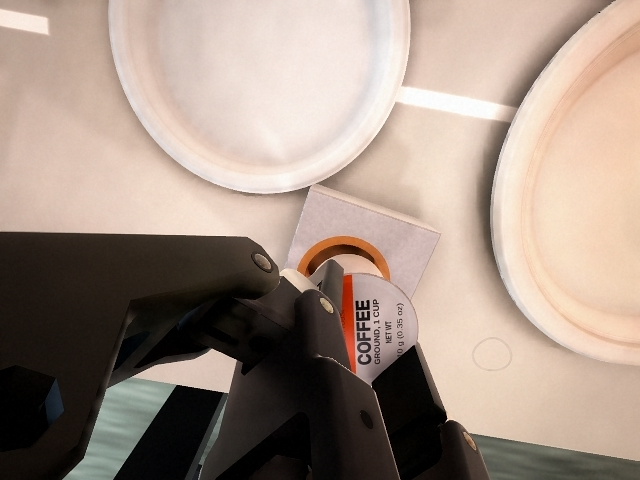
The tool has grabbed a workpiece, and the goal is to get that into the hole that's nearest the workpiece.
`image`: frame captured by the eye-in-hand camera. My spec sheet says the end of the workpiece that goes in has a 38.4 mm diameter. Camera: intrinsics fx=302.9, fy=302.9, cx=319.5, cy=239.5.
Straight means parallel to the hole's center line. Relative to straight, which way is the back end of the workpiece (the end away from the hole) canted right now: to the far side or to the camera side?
Camera side
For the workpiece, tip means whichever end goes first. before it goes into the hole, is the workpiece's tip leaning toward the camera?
no
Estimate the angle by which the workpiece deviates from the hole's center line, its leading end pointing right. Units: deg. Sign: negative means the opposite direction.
-1
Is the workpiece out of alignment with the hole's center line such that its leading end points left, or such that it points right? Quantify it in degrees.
1° left
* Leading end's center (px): (346, 289)
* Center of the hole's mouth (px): (342, 281)
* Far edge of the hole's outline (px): (346, 316)
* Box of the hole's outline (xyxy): [304, 244, 381, 316]
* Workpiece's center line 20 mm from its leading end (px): (350, 305)
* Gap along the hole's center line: 11 mm
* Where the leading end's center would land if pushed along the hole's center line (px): (345, 281)
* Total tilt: 4°
